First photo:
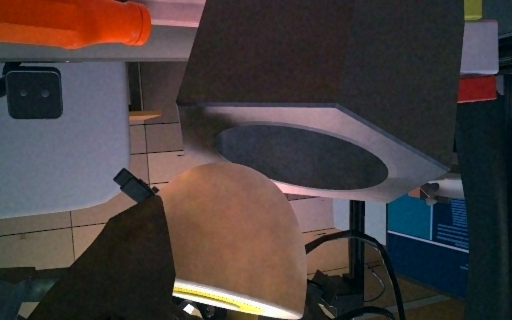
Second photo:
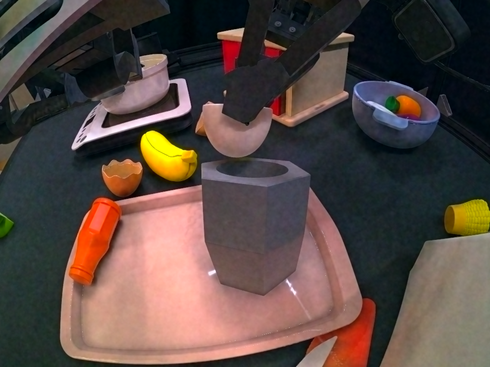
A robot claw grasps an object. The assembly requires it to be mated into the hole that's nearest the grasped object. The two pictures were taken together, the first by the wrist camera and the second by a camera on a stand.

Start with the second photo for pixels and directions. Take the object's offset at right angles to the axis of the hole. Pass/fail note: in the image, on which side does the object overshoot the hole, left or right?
Left
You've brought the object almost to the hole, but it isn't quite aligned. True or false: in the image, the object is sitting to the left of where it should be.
True
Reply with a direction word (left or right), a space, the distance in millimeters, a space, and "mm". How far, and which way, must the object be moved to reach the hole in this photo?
right 9.9 mm
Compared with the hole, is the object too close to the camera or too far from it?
Too far
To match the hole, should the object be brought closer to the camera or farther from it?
Closer
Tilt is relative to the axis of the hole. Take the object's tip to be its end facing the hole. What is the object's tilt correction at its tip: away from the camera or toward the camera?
The tip needs 3° away from the camera.
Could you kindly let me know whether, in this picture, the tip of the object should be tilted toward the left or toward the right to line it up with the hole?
The tip should be tilted toward the right.
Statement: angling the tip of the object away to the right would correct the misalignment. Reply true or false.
true
